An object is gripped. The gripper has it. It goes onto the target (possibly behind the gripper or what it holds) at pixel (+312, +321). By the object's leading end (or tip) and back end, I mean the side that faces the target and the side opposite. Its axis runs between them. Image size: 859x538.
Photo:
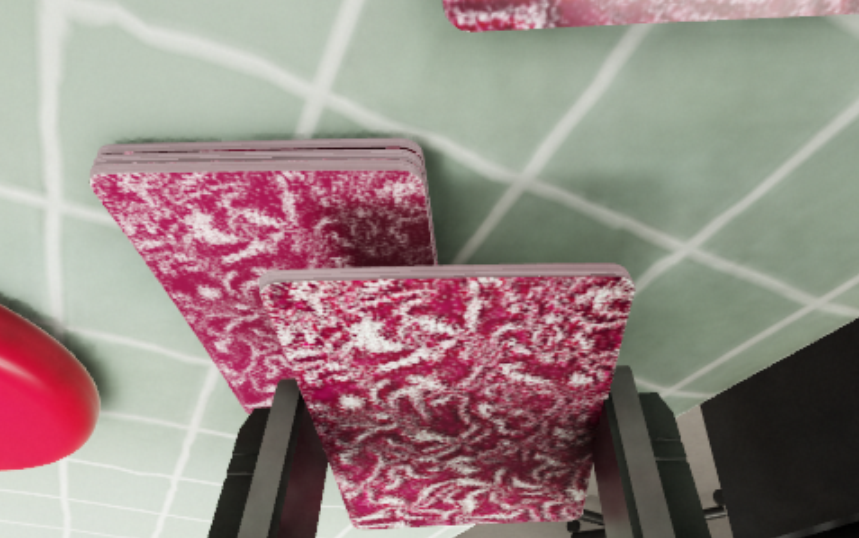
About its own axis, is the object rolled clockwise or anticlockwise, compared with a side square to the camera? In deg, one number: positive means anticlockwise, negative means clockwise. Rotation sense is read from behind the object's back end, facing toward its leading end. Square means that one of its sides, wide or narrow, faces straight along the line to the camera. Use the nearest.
3
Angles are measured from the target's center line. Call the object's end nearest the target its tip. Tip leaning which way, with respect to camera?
Away from the camera.
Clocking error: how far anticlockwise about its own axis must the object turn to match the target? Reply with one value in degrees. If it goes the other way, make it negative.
0
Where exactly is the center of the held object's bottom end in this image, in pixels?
(456, 417)
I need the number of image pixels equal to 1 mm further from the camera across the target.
2.6
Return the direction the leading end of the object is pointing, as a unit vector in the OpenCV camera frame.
[0.00, -0.72, 0.70]
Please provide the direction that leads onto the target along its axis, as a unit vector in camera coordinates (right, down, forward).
[0.02, -0.79, 0.62]
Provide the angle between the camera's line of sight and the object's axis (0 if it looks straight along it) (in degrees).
57
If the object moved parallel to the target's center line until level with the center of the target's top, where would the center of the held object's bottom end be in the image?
(458, 332)
